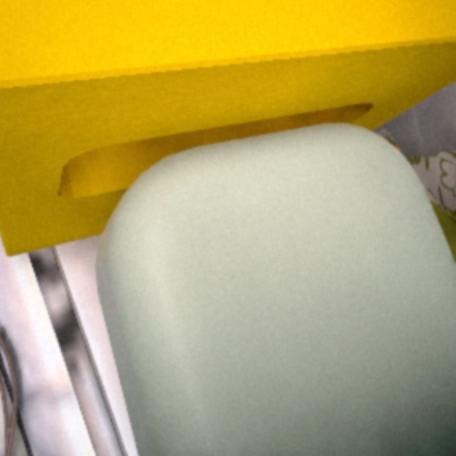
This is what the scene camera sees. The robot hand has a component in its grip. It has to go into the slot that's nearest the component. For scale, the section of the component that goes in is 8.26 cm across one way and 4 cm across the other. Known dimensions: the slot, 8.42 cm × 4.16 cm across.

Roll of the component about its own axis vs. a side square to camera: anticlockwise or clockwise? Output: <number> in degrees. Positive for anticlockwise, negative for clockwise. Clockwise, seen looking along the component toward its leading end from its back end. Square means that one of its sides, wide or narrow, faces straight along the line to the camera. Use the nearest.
-28
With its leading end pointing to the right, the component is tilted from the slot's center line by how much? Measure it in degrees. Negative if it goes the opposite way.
-1
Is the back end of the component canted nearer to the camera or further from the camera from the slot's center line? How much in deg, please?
nearer, 1 deg
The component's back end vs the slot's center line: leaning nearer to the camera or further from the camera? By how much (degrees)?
nearer, 1 deg
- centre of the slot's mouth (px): (222, 150)
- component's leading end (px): (240, 152)
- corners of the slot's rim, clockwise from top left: (66, 152), (388, 98), (309, 149), (55, 203)
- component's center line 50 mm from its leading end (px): (302, 341)
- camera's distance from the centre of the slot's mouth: 13.1 cm
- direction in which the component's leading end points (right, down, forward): [-0.30, -0.93, 0.21]
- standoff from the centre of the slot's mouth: 2 mm
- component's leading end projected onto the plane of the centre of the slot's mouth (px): (237, 144)
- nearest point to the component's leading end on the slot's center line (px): (224, 158)
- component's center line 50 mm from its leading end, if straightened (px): (300, 341)
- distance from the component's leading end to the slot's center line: 5 mm
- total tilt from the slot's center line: 1 deg
